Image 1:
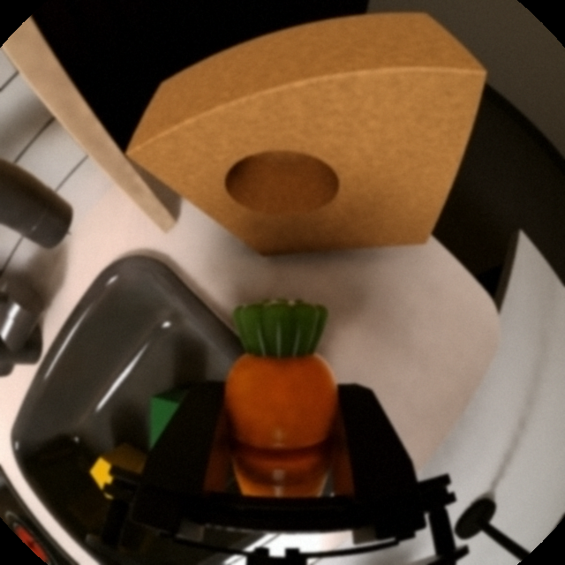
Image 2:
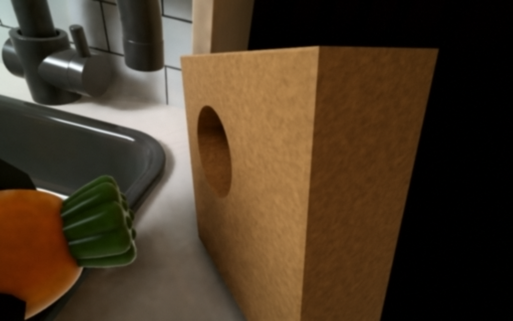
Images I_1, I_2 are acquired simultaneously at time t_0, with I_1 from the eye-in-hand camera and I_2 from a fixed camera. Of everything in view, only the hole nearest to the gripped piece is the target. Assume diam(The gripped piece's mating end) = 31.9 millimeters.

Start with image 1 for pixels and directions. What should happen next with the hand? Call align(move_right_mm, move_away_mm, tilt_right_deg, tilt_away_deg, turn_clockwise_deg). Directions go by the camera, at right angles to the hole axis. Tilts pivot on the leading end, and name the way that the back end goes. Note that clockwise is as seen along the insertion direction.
align(-0.6, -21.0, -2, -4, 0)
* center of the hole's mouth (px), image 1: [281, 188]
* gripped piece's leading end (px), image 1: [280, 297]
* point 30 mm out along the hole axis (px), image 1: [278, 291]
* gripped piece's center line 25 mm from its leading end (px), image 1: [281, 372]
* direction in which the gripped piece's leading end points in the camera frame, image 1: [-0.01, -0.99, 0.16]
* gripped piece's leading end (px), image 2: [134, 214]
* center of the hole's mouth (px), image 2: [212, 152]
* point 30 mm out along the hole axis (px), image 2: [117, 169]
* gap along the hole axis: 28 mm
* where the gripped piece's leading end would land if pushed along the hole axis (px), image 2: [209, 195]
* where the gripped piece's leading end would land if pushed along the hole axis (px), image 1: [282, 221]
